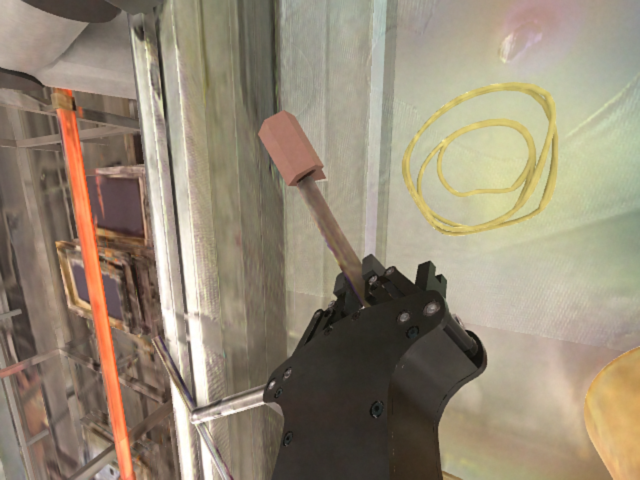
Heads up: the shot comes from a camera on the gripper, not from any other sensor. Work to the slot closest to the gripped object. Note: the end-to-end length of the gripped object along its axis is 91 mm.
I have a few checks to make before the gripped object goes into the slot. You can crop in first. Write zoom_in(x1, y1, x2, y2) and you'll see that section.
zoom_in(260, 150, 360, 250)
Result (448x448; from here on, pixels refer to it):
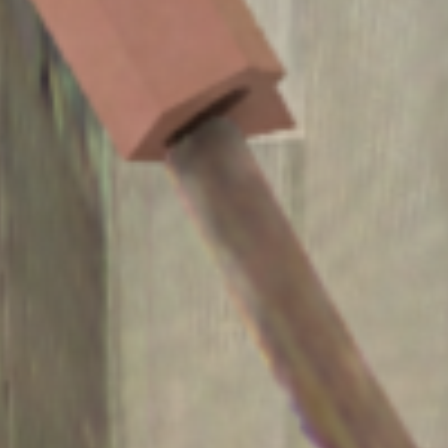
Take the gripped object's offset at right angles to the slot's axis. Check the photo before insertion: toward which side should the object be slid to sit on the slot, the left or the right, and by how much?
The right, 2.9 mm
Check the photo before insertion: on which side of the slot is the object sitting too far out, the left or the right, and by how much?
The left, 2.9 mm
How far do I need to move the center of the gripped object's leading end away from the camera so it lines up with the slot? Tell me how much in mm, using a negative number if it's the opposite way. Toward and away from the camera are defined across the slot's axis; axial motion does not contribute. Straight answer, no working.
-4.2
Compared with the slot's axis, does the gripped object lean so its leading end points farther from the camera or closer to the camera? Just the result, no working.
farther
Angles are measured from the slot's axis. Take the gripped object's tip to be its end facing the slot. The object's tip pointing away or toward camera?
away
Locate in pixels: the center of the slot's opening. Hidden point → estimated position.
(206, 117)
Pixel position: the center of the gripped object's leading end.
(194, 138)
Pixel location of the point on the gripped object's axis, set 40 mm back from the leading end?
(328, 371)
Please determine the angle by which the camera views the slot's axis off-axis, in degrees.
74°
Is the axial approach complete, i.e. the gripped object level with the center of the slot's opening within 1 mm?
yes
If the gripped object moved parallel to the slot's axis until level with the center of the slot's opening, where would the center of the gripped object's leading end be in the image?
(192, 135)
